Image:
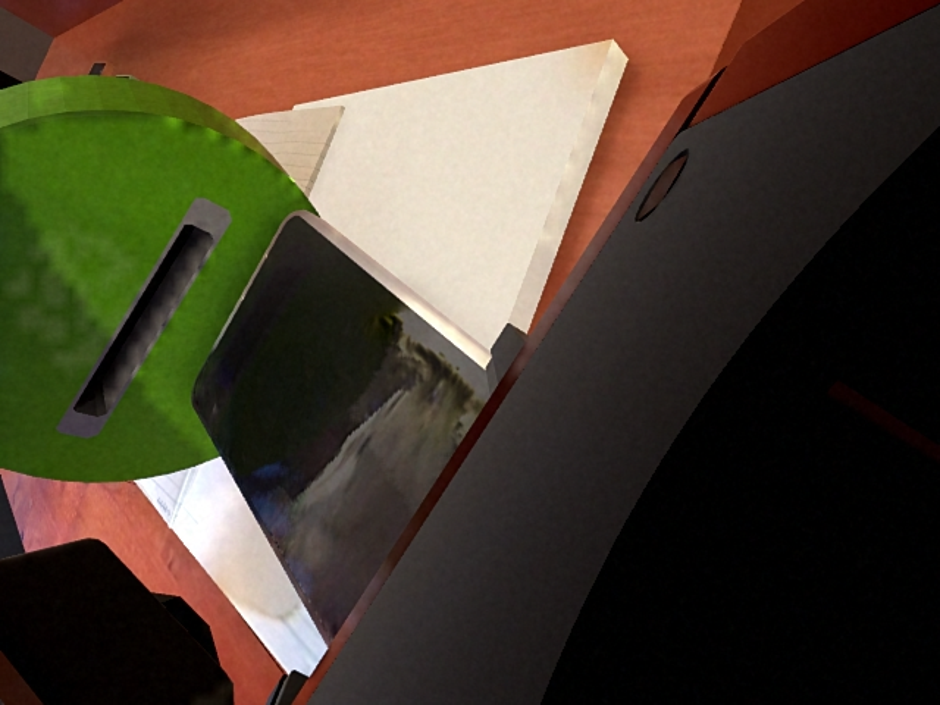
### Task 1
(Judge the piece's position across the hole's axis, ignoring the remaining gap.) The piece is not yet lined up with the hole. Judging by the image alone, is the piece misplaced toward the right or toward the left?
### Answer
Toward the right
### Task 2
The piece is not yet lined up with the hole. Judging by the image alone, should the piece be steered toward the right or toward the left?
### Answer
Toward the left
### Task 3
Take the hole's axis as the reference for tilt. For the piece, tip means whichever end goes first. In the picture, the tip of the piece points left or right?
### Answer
left
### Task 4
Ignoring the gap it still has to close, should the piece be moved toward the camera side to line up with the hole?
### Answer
No
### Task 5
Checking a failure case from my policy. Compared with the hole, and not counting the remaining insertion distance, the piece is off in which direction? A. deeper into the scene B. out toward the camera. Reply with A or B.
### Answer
B
